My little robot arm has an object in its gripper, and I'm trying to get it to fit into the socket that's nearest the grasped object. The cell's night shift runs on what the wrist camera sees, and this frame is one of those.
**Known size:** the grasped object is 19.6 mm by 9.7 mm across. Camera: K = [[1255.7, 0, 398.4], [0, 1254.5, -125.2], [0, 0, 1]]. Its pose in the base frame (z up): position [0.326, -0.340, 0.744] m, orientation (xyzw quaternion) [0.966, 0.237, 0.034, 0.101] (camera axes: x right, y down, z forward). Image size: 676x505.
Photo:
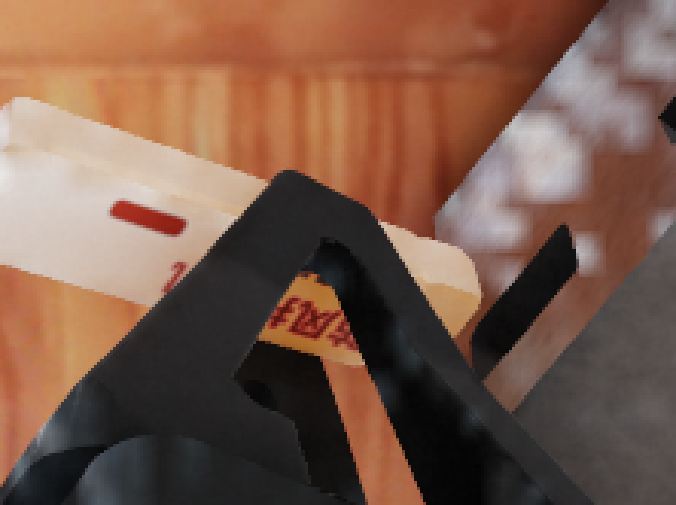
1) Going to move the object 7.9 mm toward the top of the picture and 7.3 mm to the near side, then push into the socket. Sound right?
No. Swing the object's rear end 13° toward the top of the picture and 13° to the far side, pivoting on its leading end. Roll it 9° counterclockwise, as seen from its rear end. Then make that move, and push it straight in.
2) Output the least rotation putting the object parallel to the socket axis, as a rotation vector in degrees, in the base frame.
[-3, -16, -7]
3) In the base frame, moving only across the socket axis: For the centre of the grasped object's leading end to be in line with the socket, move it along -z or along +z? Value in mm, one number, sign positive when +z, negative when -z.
3.6
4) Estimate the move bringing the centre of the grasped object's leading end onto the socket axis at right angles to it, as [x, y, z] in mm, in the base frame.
[1.6, 10.1, 3.6]
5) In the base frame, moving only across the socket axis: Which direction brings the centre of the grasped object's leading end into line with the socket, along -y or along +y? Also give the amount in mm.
+y, 10.1 mm
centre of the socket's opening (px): [522, 302]
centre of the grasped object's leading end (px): [447, 319]
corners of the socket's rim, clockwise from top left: [565, 218], [580, 266], [475, 390], [468, 334]
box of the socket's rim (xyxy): [468, 218, 580, 390]
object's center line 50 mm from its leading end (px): [139, 220]
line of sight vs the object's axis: 58°
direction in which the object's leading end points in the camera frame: [0.83, 0.40, 0.39]
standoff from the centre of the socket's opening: 5.6 mm
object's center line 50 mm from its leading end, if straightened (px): [166, 132]
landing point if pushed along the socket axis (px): [477, 339]
